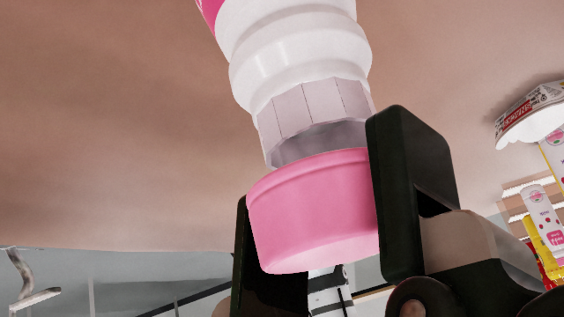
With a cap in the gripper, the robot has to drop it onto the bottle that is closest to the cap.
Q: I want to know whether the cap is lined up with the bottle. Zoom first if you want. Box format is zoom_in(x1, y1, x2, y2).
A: zoom_in(190, 30, 470, 310)
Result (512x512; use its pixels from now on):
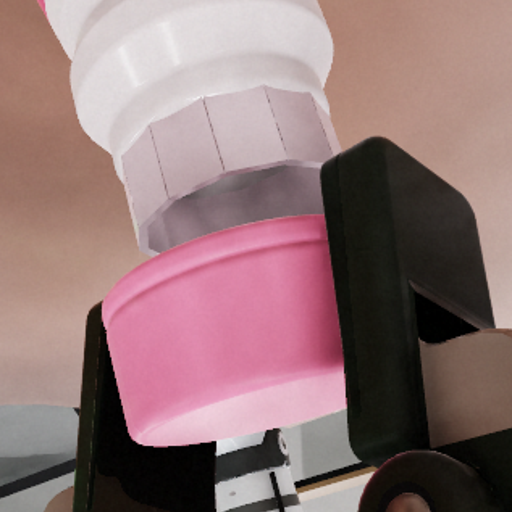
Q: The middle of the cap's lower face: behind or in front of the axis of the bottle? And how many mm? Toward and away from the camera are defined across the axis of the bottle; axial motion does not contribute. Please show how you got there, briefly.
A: Leading end at x=239, y=275, bottle at x=244, y=217
Gap along the axis ≈ 11.2 mm
Pushed straight on, it lands at x=219, y=204
Its miss has a component of 19.1 px toward the viewer
Scale that way ≈ 2.67 px/mm
Offset = 19.1 / 2.67 = 7.2 mm
=> 7.2 mm in front
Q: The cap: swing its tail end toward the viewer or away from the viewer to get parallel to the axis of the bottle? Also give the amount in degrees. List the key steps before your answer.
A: Leading end at x=239, y=275
10 mm back along its center line: x=259, y=343
If it were straight, that would be at x=259, y=343
The difference has a component of 0.3 px away from the viewer
At about 1.8 px/mm, that's 0.3 / 1.8 = 0.2 mm
Its tail end leans asin(0.2 / 10) = 1° that way, so its leading end points toward the viewer
=> 1° toward
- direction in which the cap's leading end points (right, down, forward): [-0.22, -0.90, 0.38]
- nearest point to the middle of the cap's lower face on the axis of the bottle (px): x=264, y=284
